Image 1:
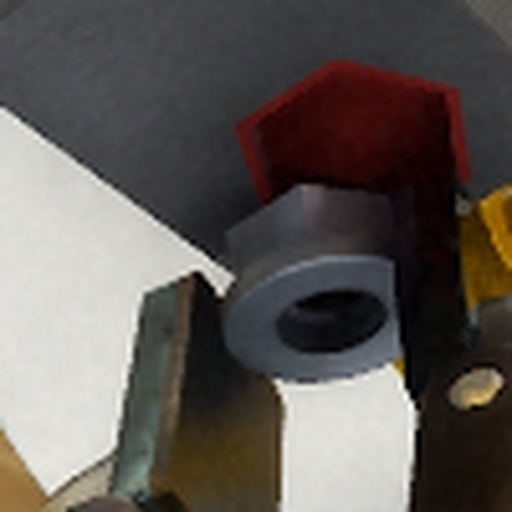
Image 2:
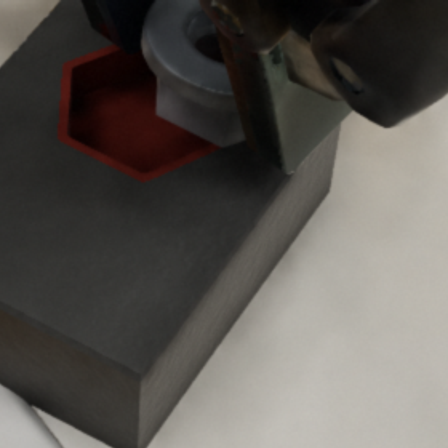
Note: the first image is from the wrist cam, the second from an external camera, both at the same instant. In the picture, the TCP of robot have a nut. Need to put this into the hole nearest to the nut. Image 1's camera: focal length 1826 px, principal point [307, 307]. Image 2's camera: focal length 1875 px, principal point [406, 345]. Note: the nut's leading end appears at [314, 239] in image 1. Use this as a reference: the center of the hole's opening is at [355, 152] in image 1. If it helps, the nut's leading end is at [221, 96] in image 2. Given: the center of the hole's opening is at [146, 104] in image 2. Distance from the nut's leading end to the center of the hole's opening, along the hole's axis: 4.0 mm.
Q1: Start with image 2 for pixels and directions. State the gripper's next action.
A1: Swing the nut's back end 2.7° left and 6.2° toward the camera, pivoting on its leading end. Shift the nut 10.6 mm left. Then slide it straight in.
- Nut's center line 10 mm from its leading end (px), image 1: [328, 310]
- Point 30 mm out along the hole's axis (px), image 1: [383, 363]
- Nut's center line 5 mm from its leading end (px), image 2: [225, 70]
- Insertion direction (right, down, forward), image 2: [-0.14, 0.55, 0.83]
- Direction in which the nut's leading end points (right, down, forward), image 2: [-0.18, 0.63, 0.76]
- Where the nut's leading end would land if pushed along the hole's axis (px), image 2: [220, 114]
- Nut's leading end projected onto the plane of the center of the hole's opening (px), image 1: [311, 213]

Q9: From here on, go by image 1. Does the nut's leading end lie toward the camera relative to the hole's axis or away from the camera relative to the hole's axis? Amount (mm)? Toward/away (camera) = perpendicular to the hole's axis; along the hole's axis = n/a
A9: Away, 8.9 mm

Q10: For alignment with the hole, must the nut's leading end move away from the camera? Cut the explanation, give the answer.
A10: No
